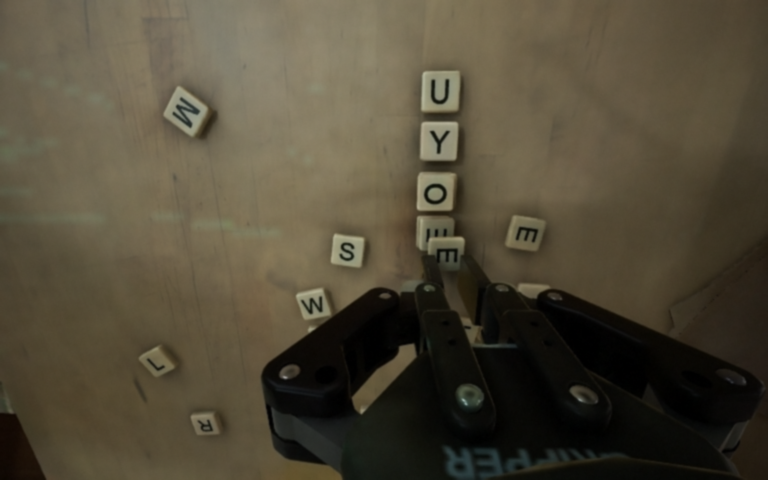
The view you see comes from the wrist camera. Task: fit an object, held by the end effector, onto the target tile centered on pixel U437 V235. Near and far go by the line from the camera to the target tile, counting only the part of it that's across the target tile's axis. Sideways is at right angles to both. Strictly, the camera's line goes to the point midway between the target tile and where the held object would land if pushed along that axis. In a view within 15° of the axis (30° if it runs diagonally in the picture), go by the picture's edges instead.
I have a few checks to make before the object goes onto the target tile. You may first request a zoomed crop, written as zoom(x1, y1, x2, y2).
zoom(390, 200, 490, 300)
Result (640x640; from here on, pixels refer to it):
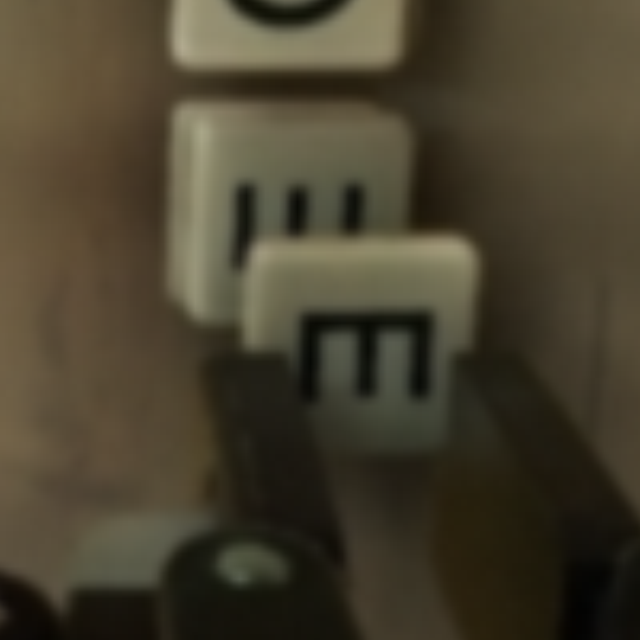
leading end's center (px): (353,339)
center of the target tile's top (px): (301,228)
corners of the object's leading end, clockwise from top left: (246,235), (469,232), (457,439), (241,442)
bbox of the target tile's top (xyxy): [188, 122, 418, 331]
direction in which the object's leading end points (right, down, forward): [0.00, -0.29, 0.96]
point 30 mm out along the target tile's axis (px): (356,348)
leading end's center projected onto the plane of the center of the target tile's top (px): (344,318)
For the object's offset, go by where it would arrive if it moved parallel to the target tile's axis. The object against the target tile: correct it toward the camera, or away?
toward the camera
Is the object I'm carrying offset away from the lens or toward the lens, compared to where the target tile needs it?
It's offset away from the lens.
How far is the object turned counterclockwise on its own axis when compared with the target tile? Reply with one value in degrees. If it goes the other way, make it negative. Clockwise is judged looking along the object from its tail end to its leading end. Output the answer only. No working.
+1
